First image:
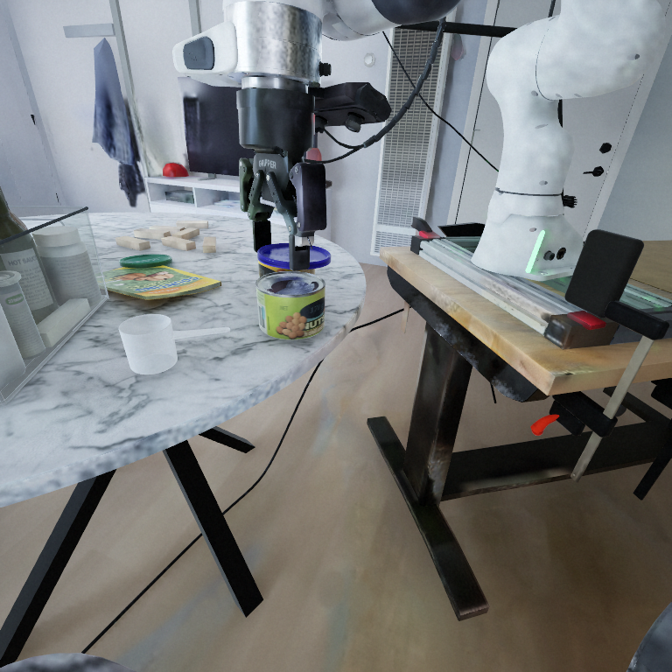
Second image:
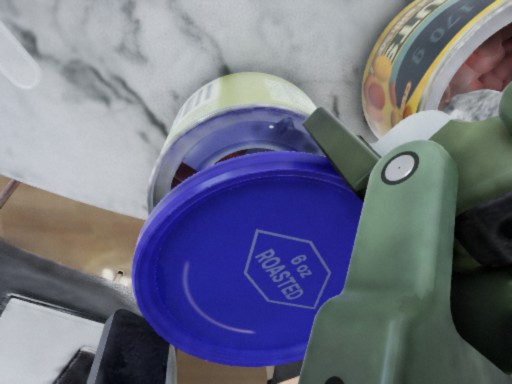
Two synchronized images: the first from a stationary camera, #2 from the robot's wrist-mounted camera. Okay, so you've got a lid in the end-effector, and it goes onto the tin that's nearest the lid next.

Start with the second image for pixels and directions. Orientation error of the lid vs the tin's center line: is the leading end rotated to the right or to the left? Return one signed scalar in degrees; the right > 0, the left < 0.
-1
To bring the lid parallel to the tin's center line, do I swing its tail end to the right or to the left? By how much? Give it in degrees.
1° left
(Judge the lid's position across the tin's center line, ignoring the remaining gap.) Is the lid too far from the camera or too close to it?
Too far from the camera, by 4.9 mm.
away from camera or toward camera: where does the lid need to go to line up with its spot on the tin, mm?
toward camera, 4.9 mm
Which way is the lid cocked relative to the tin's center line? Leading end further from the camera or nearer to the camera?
Nearer
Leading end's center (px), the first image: x=294, y=258
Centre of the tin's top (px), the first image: x=290, y=282
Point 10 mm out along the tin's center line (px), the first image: x=290, y=274
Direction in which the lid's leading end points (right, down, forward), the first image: [-0.08, 0.88, 0.47]
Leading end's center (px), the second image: x=270, y=269
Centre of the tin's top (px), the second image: x=256, y=209
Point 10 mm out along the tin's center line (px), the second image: x=259, y=224
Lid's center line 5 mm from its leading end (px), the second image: x=272, y=280
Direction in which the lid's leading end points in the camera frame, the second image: [-0.11, -0.53, 0.84]
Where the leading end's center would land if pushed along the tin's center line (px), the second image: x=261, y=219
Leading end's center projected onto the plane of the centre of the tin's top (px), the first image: x=294, y=281
